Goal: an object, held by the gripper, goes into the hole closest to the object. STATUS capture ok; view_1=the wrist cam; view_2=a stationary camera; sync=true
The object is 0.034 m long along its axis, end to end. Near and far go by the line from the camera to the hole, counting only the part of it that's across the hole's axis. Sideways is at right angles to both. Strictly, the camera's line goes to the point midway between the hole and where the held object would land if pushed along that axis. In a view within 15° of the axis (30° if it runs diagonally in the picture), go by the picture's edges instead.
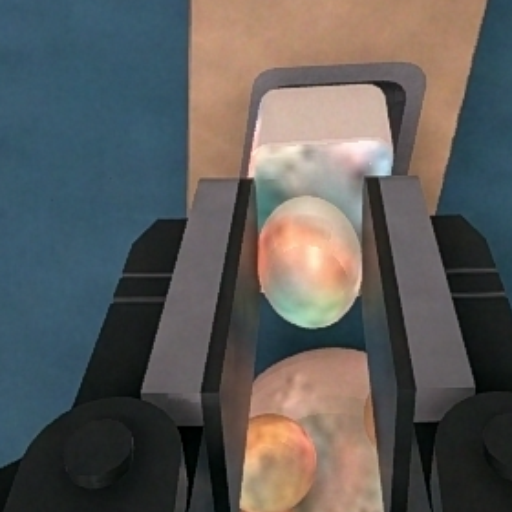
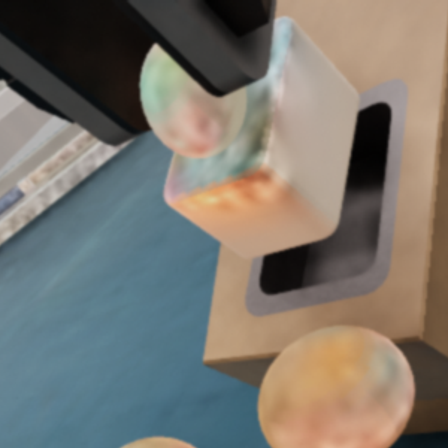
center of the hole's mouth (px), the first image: (324, 156)
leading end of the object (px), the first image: (312, 154)
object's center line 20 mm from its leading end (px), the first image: (309, 225)
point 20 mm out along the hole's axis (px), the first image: (324, 232)
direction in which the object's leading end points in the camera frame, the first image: [0.01, -0.48, 0.88]
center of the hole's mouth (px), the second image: (323, 200)
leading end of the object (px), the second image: (301, 179)
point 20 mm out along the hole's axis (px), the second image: (246, 140)
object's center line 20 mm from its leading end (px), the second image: (222, 108)
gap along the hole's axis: 3.5 mm
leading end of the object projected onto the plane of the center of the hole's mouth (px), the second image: (313, 189)
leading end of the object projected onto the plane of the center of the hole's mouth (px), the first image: (312, 142)

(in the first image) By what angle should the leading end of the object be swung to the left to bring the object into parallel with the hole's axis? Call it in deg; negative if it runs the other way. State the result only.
0

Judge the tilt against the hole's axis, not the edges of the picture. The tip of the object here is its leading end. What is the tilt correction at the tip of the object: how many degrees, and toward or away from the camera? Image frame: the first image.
4° toward the camera

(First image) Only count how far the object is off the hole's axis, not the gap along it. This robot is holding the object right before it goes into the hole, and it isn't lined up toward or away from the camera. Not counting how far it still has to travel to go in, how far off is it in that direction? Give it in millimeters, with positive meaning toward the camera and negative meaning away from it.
+2.9 mm
